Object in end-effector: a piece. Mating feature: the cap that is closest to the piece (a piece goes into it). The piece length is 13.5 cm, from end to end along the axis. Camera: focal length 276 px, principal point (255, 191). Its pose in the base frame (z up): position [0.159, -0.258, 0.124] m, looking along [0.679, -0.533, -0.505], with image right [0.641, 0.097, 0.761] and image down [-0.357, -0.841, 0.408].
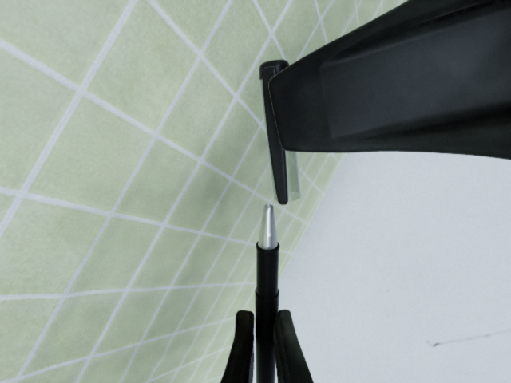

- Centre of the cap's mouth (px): (287, 196)
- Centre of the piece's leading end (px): (268, 205)
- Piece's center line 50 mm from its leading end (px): (266, 316)
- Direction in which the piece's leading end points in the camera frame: [0.00, -0.93, -0.38]
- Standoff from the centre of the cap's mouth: 0.5 mm
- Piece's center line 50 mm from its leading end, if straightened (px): (283, 317)
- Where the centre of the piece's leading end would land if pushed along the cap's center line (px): (268, 204)
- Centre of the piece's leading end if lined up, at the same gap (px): (287, 197)
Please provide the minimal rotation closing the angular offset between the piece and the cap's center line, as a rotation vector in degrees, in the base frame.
[-6, 1, 4]
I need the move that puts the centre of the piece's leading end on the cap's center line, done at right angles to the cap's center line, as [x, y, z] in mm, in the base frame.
[8.1, 0.7, 2.2]
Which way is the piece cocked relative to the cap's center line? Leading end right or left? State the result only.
Right
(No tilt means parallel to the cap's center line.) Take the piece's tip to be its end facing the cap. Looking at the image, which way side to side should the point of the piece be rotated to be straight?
Left
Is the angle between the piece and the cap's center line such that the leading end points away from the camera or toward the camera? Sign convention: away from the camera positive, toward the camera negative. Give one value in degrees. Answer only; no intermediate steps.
-1
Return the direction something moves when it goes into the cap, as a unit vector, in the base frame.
[0.00, 0.95, -0.30]
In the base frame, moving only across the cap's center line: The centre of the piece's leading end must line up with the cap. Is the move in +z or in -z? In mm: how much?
+z, 2.2 mm
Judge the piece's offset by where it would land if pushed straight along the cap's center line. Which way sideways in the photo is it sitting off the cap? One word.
left
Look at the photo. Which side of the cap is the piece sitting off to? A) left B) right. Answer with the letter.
A
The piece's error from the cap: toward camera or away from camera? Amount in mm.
Toward camera, 4.9 mm.
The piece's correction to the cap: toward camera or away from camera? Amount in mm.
Away from camera, 4.9 mm.
